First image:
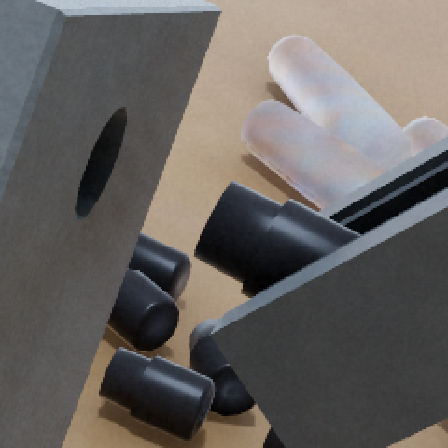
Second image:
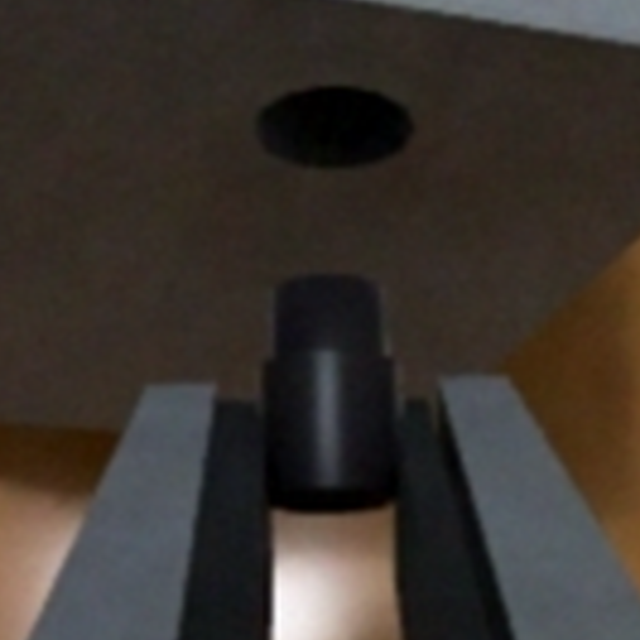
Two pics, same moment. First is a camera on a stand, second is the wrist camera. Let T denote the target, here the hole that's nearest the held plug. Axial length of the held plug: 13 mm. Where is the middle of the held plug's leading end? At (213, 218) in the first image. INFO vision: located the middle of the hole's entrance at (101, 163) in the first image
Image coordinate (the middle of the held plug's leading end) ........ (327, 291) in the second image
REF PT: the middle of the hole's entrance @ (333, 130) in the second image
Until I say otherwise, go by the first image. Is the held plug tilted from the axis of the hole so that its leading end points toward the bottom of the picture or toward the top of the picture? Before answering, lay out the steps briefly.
Leading end at (213, 218)
10 mm back along its center line: (330, 279)
If it were straight, that would be at (334, 267)
The difference has a component of 12.6 px toward the bottom of the picture
At about 13.25 px/mm, that's 12.6 / 13.25 = 1.0 mm
Its rear end leans asin(1.0 / 10) = 6° that way, so its leading end points toward the top of the picture
Answer: Up
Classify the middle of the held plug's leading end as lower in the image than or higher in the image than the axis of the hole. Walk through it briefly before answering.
Leading end at (213, 218), hole at (101, 163)
Gap along the axis ≈ 9.8 mm
Pushed straight in, it lands at (97, 171)
Its miss has a component of 8.5 px toward the bottom of the picture
Scale that way ≈ 12.94 px/mm
Offset = 8.5 / 12.94 = 0.7 mm
Answer: Lower
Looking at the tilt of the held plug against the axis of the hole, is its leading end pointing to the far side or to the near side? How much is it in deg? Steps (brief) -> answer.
Leading end at (213, 218)
10 mm back along its center line: (330, 279)
If it were straight, that would be at (334, 267)
The difference has a component of 0.7 px to the far side
At about 1.37 px/mm, that's 0.7 / 1.37 = 0.5 mm
Its rear end leans asin(0.5 / 10) = 3° that way, so its leading end points to the near side
Answer: Near side, 3 deg
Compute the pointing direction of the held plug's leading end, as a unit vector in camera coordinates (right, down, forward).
[-0.88, -0.45, 0.16]
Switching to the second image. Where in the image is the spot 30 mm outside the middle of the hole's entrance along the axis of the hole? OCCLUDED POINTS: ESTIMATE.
(342, 637)
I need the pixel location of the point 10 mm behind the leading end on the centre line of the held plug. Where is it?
(331, 463)
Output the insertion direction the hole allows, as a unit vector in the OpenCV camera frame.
[-0.02, -0.98, 0.20]
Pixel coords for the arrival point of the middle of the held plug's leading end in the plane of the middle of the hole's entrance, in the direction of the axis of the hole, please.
(324, 134)
